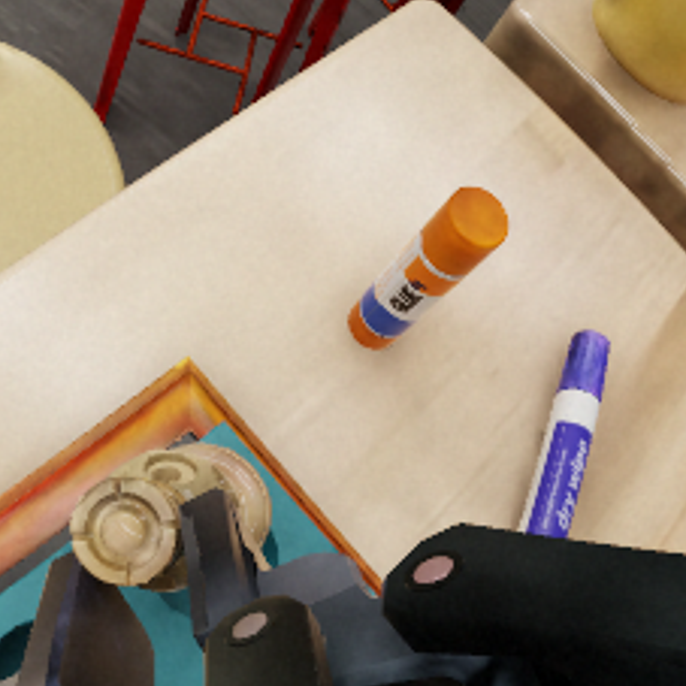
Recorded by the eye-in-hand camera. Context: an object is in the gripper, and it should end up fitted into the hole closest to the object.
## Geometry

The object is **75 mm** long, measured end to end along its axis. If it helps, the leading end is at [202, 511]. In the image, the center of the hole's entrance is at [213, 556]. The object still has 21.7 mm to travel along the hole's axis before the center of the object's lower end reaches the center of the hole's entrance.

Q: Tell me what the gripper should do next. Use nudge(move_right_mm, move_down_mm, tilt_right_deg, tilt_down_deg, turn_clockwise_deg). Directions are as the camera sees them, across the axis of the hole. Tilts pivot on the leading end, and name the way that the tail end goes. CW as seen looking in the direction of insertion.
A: nudge(7.5, 7.2, 21, -11, 0)
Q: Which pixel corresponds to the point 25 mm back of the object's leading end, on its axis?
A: [183, 514]
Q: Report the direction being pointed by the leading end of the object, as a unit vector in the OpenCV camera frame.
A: [0.21, 0.28, 0.94]
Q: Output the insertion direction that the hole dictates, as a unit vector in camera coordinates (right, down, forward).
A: [-0.16, 0.47, 0.87]
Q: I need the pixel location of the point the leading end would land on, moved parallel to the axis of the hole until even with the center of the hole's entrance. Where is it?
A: [183, 526]
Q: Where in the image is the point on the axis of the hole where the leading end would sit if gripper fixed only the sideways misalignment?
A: [236, 543]
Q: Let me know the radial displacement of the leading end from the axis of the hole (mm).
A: 10 mm
